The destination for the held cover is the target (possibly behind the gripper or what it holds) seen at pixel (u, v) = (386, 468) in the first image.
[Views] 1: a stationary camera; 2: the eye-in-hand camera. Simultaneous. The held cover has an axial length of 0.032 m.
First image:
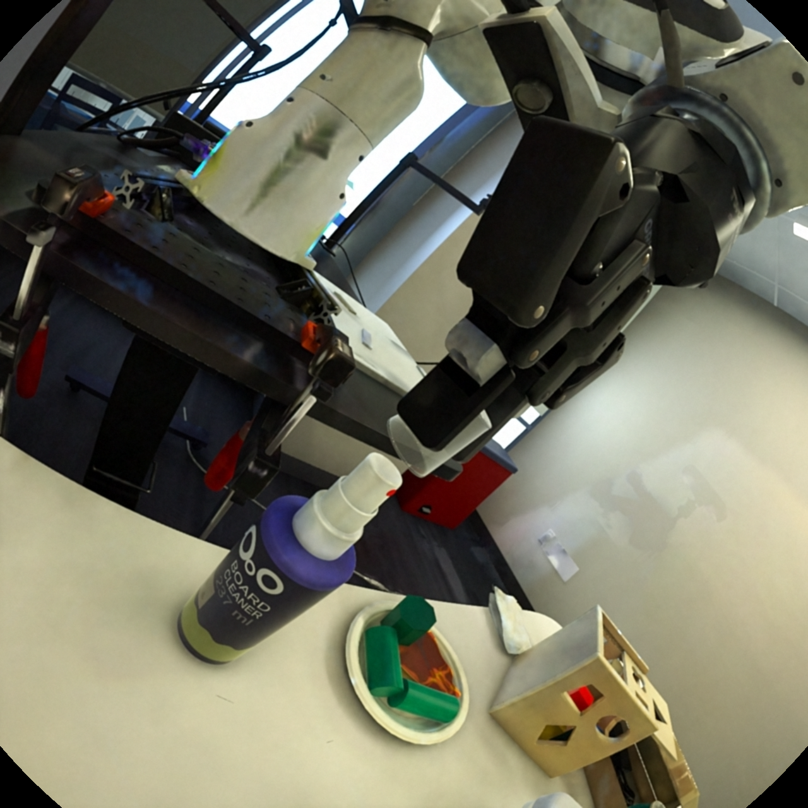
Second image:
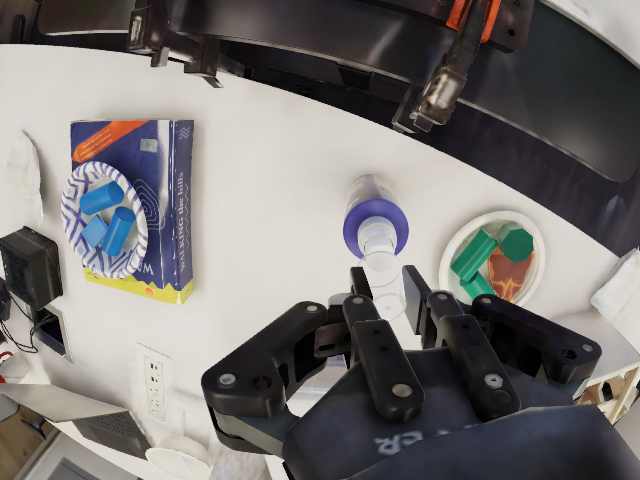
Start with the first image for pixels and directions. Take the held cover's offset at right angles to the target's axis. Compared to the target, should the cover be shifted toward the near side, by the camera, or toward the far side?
Toward the far side, 1.8 mm.

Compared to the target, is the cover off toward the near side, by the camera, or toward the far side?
Toward the near side, 1.8 mm.

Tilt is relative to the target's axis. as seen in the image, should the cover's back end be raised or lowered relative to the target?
it should be raised.
